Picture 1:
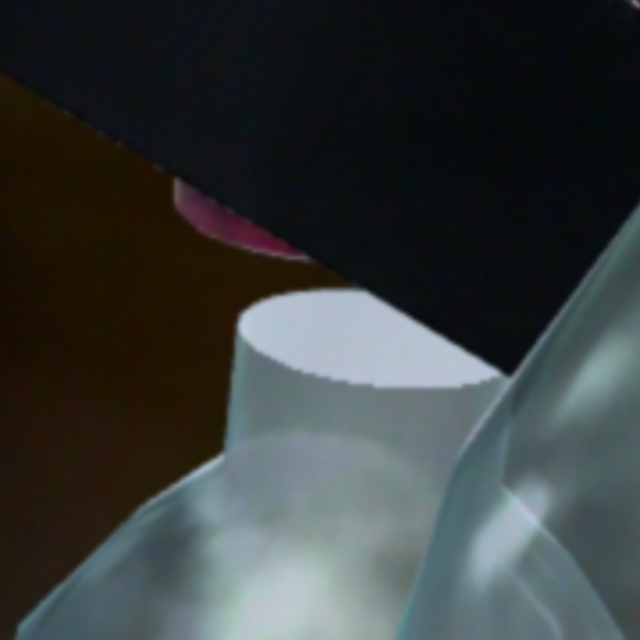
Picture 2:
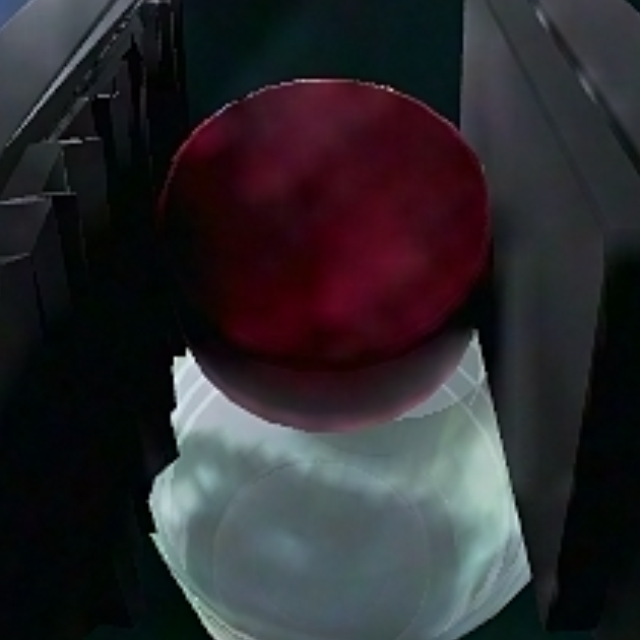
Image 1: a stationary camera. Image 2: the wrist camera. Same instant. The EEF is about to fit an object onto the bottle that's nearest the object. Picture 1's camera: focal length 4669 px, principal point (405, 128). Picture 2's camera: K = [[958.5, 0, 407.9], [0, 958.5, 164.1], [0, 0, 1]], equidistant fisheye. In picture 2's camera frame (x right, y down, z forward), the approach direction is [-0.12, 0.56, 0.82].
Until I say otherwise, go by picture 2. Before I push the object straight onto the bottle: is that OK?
No. Tilt the object's top 4 degrees right, pivoting on its bottom. Shift the object 5.4 mm right and 3.4 mm to the far side. Then guide it straight on.
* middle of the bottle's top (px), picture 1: (379, 337)
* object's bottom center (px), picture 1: (333, 227)
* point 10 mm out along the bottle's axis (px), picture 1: (393, 215)
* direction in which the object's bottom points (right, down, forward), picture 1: [-0.10, 0.97, 0.22]
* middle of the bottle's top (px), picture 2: (387, 306)
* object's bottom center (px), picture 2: (328, 294)
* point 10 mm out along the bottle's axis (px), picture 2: (400, 254)
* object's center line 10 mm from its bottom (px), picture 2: (325, 233)
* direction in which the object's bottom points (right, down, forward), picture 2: [-0.05, 0.57, 0.82]
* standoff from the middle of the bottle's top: 7.1 mm
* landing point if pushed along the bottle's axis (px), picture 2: (324, 328)
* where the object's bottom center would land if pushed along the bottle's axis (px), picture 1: (324, 312)
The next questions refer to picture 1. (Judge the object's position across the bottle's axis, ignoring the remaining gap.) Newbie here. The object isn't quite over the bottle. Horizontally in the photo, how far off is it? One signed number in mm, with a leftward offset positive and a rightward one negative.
+4.5 mm
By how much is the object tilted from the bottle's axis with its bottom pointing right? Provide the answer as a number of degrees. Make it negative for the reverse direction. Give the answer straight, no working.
1
